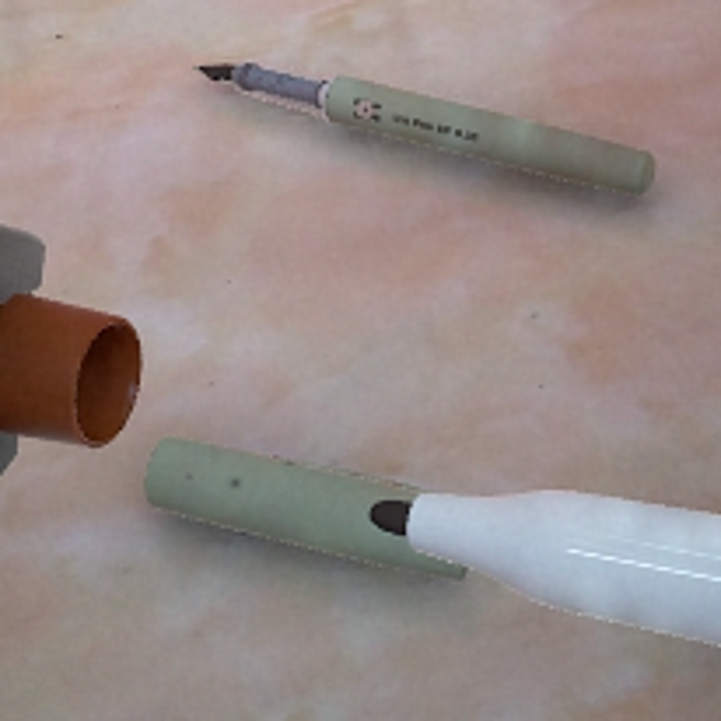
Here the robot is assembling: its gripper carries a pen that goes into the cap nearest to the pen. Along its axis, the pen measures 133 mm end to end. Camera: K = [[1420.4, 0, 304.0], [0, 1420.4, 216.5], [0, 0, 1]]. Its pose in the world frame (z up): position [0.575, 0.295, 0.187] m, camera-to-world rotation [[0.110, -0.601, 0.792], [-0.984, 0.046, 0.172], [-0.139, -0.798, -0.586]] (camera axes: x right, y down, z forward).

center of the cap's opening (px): (108, 382)
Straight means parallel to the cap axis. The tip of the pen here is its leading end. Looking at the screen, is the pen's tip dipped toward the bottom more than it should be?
Yes
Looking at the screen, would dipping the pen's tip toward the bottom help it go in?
No
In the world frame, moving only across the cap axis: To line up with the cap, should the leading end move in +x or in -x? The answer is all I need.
+x
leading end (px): (369, 512)
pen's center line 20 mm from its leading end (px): (647, 565)
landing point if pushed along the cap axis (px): (98, 448)
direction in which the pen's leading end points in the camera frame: [-0.93, -0.11, 0.34]
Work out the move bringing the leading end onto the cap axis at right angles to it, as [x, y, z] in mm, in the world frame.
[3.4, -1.0, 4.0]
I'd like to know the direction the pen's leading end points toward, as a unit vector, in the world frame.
[0.24, 0.97, 0.02]
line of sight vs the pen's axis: 74.2 degrees
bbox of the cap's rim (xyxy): [75, 324, 139, 440]
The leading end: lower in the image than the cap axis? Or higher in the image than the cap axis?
lower
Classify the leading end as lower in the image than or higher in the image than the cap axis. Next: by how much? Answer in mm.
lower, 5.2 mm
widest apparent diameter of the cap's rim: 118 px
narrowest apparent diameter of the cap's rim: 59 px
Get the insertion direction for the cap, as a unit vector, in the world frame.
[0.30, 0.96, 0.00]
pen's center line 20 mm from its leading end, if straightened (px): (644, 576)
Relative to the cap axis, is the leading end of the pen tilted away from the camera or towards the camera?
towards
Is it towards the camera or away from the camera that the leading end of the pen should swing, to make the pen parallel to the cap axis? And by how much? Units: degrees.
away, 3.1 degrees
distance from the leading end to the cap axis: 5.3 mm
